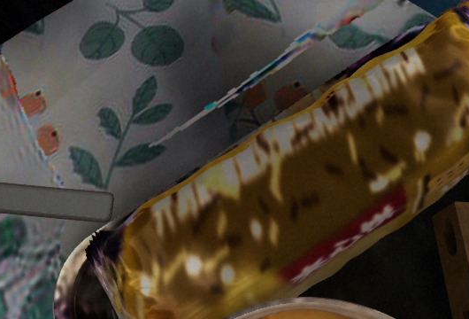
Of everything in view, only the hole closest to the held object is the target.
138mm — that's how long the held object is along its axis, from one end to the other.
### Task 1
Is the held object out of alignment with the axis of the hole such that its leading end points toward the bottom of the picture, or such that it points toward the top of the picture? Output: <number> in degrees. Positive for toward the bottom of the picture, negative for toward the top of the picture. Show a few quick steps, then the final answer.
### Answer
Leading end at (112, 207)
30 mm back along its center line: (25, 198)
If it were straight, that would be at (26, 203)
The difference has a component of 4.6 px toward the top of the picture
At about 2.83 px/mm, that's 4.6 / 2.83 = 1.6 mm
Its tail end leans asin(1.6 / 30) = 3° that way, so its leading end points toward the bottom of the picture
Answer: 3
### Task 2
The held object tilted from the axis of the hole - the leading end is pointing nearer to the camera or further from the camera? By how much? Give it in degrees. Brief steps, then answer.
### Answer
Leading end at (112, 207)
30 mm back along its center line: (25, 198)
If it were straight, that would be at (26, 203)
The difference has a component of 2.3 px nearer to the camera
At about 0.84 px/mm, that's 2.3 / 0.84 = 2.7 mm
Its tail end leans asin(2.7 / 30) = 5° that way, so its leading end points further from the camera
Answer: Further, 5°
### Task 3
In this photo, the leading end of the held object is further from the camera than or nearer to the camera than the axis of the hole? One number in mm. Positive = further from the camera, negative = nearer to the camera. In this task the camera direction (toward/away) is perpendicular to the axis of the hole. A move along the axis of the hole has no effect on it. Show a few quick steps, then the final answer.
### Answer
Leading end at (112, 207), hole at (449, 237)
Gap along the axis ≈ 131.4 mm
Pushed straight in, it lands at (436, 223)
Its miss has a component of 13.1 px further from the camera
Scale that way ≈ 1.44 px/mm
Offset = 13.1 / 1.44 = 9.1 mm
Answer: 9.1
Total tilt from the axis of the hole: 6°
